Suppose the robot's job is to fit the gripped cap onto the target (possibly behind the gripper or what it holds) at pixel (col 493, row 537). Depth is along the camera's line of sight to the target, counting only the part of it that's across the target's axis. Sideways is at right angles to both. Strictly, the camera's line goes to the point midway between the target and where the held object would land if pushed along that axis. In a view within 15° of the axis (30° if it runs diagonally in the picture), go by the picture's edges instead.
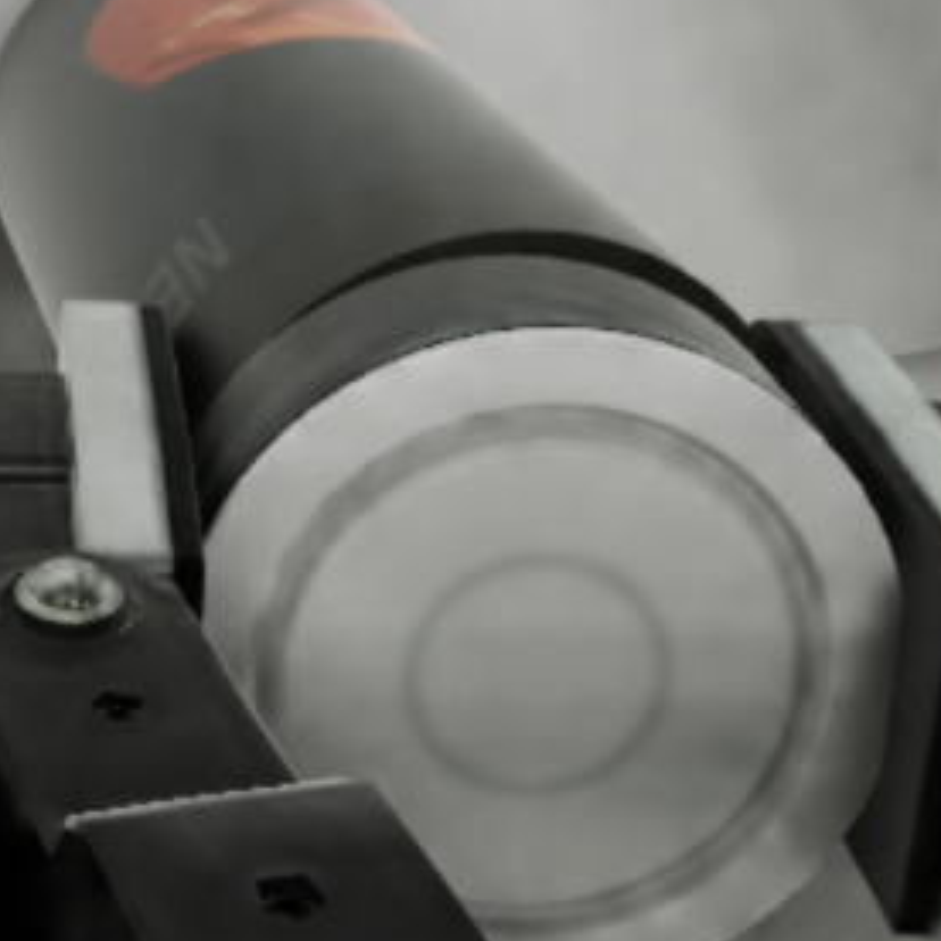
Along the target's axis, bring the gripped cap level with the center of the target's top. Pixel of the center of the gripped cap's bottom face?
(467, 543)
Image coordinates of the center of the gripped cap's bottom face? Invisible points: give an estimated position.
(489, 575)
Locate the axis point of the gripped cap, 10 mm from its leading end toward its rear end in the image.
(526, 653)
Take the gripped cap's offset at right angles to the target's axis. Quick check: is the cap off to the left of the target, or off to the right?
It's off to the left.
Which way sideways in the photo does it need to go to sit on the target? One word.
right
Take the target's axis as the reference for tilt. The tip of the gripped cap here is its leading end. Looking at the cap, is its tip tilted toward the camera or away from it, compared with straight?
away
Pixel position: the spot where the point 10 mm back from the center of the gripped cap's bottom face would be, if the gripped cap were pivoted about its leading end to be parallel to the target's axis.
(548, 658)
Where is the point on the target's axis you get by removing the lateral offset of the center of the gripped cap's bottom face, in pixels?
(517, 570)
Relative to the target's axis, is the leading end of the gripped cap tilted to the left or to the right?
Right
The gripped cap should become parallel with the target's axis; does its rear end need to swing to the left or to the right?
Right
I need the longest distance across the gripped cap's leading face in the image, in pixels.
681 px
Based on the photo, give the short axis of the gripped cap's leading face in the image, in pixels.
612 px
